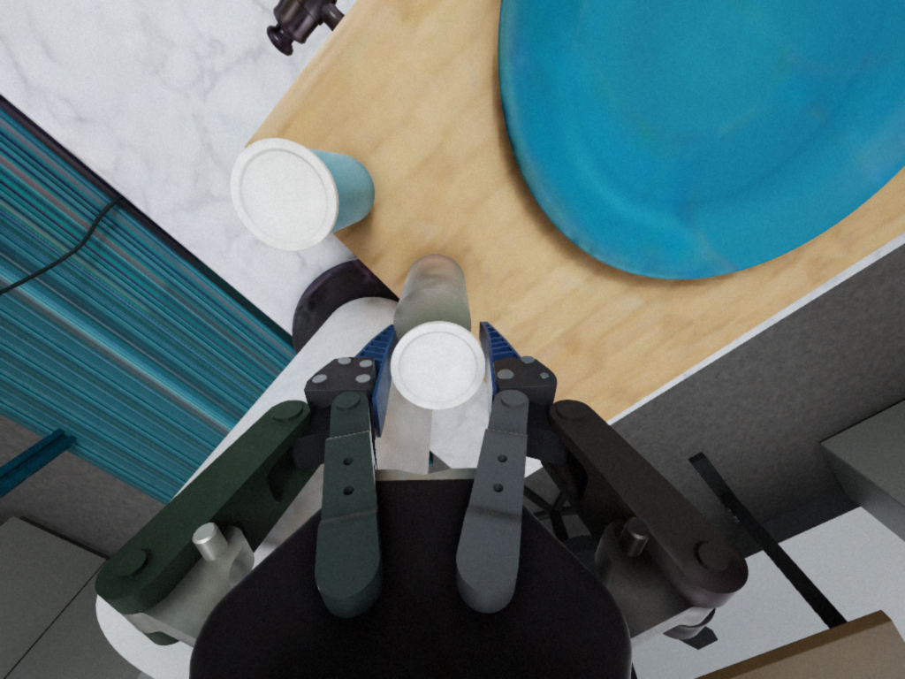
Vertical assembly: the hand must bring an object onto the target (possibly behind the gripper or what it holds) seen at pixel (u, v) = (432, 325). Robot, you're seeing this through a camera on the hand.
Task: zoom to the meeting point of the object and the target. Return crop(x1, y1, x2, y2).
crop(330, 210, 540, 420)
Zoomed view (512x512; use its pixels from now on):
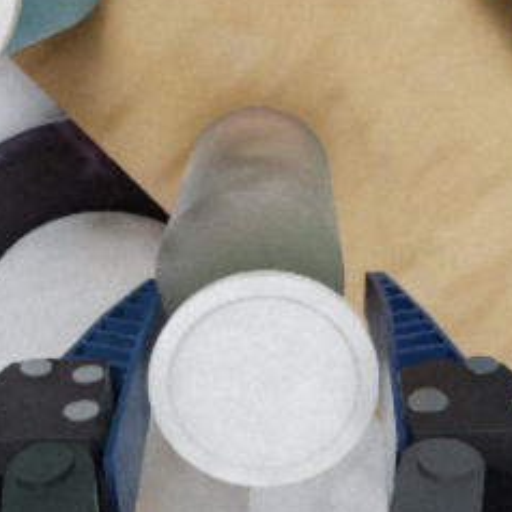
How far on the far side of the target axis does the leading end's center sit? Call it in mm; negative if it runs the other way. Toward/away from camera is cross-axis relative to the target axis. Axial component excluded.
10
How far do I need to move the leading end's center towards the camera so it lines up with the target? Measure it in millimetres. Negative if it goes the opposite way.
10
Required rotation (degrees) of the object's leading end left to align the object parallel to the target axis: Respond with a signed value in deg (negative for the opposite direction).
0.7
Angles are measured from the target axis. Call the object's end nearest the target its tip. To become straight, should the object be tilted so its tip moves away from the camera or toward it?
It should be tilted so its tip moves toward the camera.
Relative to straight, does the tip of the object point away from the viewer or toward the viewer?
away
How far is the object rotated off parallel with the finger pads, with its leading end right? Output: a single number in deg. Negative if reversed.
-0.2
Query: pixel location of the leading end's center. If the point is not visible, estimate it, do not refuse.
(265, 376)
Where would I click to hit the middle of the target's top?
(250, 281)
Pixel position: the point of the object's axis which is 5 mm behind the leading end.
(264, 388)
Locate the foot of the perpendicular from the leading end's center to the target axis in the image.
(247, 327)
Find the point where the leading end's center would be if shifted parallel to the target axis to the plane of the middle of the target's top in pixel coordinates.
(266, 326)
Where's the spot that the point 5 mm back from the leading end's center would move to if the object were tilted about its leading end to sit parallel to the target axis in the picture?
(264, 389)
